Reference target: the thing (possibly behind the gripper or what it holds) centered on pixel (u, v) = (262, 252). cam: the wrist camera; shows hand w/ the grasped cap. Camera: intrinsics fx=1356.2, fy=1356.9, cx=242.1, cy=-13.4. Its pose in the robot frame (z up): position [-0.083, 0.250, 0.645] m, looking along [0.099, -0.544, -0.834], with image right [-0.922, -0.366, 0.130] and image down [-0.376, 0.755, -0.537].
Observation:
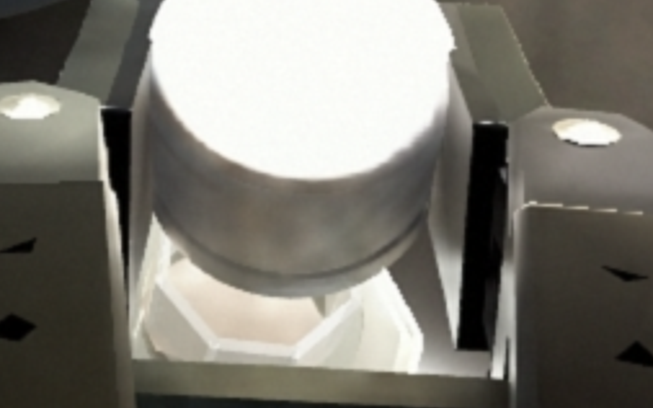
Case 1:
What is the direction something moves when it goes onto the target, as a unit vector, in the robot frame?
[0.00, 0.00, -1.00]
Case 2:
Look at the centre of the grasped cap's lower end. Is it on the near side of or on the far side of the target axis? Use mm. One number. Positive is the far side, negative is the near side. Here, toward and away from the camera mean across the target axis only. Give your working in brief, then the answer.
Lower end at [291, 163], target at [262, 252]
Gap along the axis ≈ 20.4 mm
Pushed straight on, it lands at [264, 235]
Its miss has a component of 16.2 px to the far side
Scale that way ≈ 7.74 px/mm
Offset = 16.2 / 7.74 = 2.1 mm
So: 2.1
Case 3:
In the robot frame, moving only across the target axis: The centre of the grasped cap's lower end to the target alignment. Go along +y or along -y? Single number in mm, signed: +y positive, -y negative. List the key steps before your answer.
Move right ≈ 0.5 mm, along [-1.00, -0.03, 0.00]
Move to the far side ≈ -2.1 mm, along [0.03, -1.00, 0.00]
y: 0.5 × -0.03 + -2.1 × -1.0 = 2.1 mm
So: 2.1
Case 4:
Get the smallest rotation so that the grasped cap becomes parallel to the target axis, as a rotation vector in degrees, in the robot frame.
[-1, -7, 0]
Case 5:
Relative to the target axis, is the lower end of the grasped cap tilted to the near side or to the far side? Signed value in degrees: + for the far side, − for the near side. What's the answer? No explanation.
-1
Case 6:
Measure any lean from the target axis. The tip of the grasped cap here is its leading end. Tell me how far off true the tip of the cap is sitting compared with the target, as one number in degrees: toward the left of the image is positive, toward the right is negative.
-7°
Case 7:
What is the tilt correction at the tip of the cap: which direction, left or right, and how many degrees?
Left, 7°
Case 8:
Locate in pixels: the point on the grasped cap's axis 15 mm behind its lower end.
[298, 89]
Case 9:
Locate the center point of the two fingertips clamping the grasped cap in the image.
[295, 83]
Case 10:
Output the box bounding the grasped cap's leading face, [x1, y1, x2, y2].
[145, 43, 437, 299]
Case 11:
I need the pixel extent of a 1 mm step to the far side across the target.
7.8
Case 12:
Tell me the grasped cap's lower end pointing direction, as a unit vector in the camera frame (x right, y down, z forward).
[-0.02, 0.59, 0.81]
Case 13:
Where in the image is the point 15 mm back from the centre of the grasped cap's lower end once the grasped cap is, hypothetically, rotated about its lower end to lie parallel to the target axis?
[315, 97]
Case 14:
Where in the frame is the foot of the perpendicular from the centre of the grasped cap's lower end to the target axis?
[289, 181]
